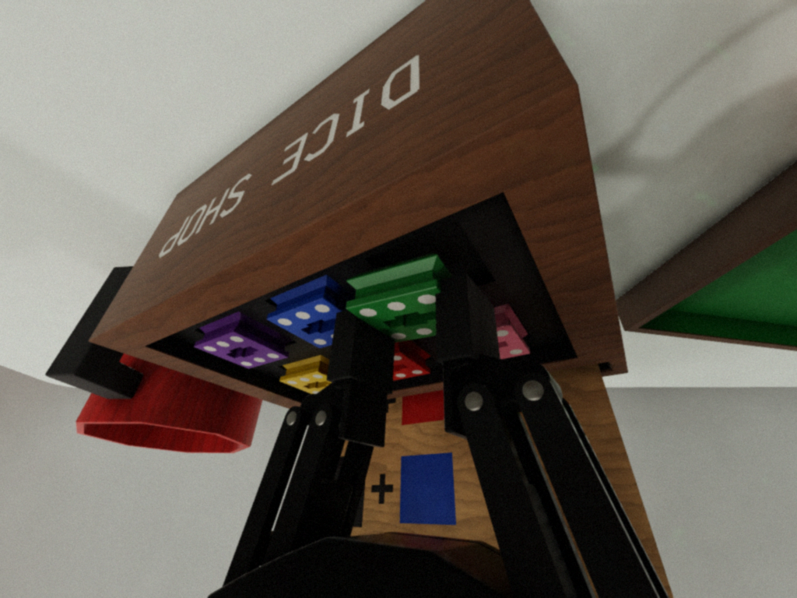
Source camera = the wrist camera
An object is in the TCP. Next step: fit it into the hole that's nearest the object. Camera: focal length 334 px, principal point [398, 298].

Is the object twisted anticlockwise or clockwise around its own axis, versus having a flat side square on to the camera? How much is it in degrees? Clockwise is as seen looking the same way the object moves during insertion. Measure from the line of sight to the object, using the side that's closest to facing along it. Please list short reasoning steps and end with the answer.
Across its leading end, its midline runs from [375, 293] to [453, 274]
Square to the camera, that would run from [368, 284] to [455, 285]
So it's rolled about 27° anticlockwise
Answer: 27 degrees anticlockwise
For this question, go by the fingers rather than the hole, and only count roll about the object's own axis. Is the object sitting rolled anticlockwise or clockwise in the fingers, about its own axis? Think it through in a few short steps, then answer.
Across its leading end, its midline runs from [375, 293] to [453, 274]
Square in the fingers, that would run from [377, 295] to [451, 272]
So it's rolled about 5° clockwise
Answer: clockwise
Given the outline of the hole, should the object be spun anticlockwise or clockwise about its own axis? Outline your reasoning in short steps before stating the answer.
Across its leading end, its midline runs from [375, 293] to [453, 274]
Matched to the hole, that would run from [376, 295] to [451, 272]
So it's rolled about 4° clockwise
Answer: anticlockwise
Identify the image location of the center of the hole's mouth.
[432, 270]
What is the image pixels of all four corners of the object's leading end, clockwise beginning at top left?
[351, 273], [435, 248], [467, 295], [394, 311]
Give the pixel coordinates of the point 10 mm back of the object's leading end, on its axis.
[411, 316]
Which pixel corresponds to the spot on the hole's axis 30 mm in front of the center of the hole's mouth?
[435, 368]
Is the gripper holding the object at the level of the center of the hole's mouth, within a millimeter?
no
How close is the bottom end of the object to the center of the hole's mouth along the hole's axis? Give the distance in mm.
4.8 mm
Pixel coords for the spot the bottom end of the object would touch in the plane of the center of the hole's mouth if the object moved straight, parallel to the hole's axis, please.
[412, 271]
